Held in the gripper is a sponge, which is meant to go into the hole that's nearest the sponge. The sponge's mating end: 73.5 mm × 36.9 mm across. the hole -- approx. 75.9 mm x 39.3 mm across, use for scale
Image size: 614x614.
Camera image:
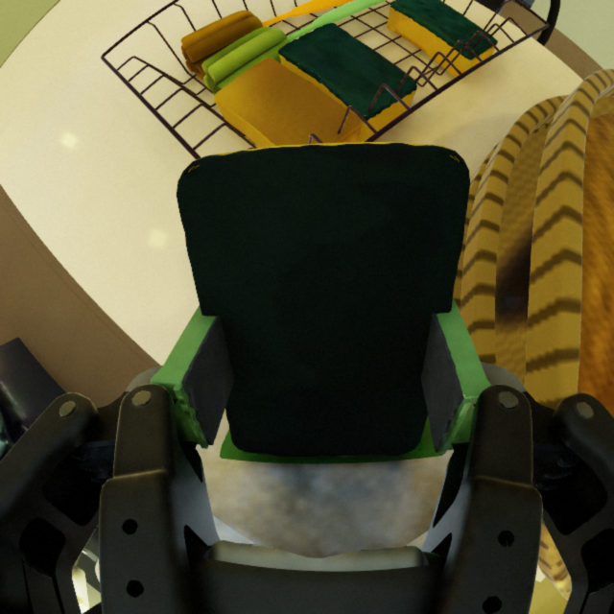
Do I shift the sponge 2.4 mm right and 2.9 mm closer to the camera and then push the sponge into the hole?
No. That move goes the wrong way. Swing the sponge's back end 12° farther from the camera, pivoting on its leading end. Move the sponge 2.4 mm right and 2.9 mm farther from the camera. Then guide it straight in.
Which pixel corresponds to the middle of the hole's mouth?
x=332, y=427
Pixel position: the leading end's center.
x=326, y=425
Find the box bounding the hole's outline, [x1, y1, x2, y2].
[237, 400, 427, 453]
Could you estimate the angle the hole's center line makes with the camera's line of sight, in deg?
53°
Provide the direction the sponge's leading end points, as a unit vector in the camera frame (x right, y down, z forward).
[0.05, 0.89, 0.46]
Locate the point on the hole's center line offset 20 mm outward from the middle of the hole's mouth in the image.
x=332, y=388
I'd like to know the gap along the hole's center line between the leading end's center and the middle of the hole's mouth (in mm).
2.9 mm
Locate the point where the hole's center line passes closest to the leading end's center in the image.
x=332, y=421
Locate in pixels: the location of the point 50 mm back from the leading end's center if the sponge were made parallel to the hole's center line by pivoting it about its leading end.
x=325, y=313
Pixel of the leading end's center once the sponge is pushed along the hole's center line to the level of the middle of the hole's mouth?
x=326, y=431
